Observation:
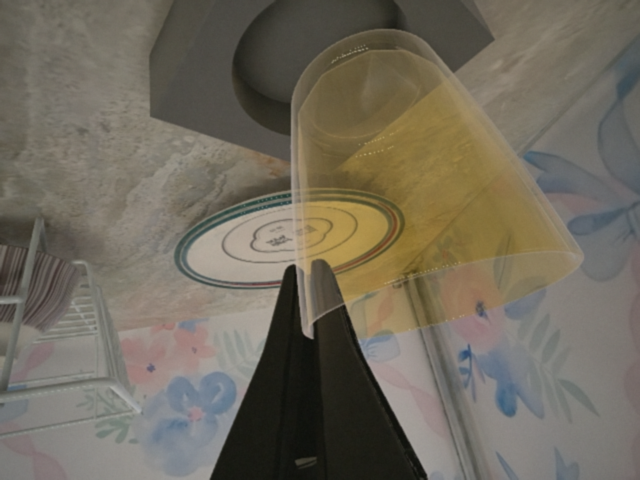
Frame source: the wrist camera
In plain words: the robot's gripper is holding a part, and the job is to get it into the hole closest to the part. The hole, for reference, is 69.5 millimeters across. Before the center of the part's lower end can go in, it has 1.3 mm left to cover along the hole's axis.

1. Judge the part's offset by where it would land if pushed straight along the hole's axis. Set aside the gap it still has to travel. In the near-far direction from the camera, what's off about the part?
It's too far from the camera.
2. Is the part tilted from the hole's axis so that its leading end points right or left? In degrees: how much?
left, 1 deg
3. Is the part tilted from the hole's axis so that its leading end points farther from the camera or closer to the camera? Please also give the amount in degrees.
farther, 1 deg
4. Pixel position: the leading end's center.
(363, 96)
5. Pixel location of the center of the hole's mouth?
(323, 76)
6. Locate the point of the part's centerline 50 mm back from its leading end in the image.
(397, 197)
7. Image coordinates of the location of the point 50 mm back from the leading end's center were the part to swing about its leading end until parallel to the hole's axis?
(396, 199)
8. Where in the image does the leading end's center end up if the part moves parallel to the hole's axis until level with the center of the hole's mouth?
(362, 94)
